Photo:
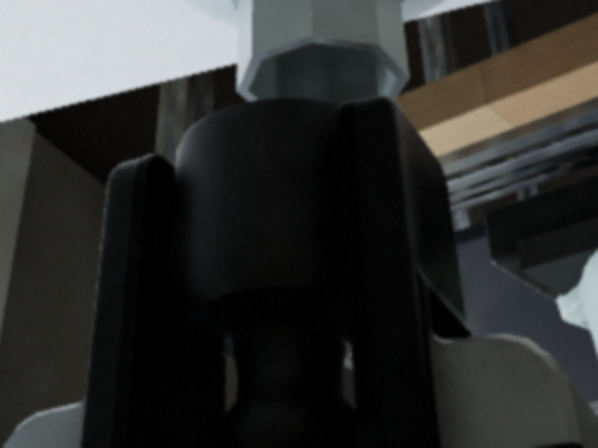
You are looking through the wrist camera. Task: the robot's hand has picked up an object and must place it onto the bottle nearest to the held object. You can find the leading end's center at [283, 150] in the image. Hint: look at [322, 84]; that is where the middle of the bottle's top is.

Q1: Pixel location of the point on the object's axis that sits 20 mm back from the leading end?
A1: [288, 307]

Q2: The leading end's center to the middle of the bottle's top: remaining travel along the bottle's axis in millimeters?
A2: 7.1 mm

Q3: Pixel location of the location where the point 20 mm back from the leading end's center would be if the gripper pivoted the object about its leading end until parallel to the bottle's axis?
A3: [285, 307]

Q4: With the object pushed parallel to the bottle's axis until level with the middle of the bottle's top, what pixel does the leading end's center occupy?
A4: [282, 101]

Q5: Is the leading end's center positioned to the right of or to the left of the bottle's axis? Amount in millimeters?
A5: 5.3 mm left

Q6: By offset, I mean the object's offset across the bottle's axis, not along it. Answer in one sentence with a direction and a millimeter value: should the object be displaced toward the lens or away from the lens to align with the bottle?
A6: It should be displaced 4.0 mm toward the lens.

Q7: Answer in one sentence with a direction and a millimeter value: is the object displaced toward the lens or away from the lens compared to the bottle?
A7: It is displaced 4.0 mm away from the lens.
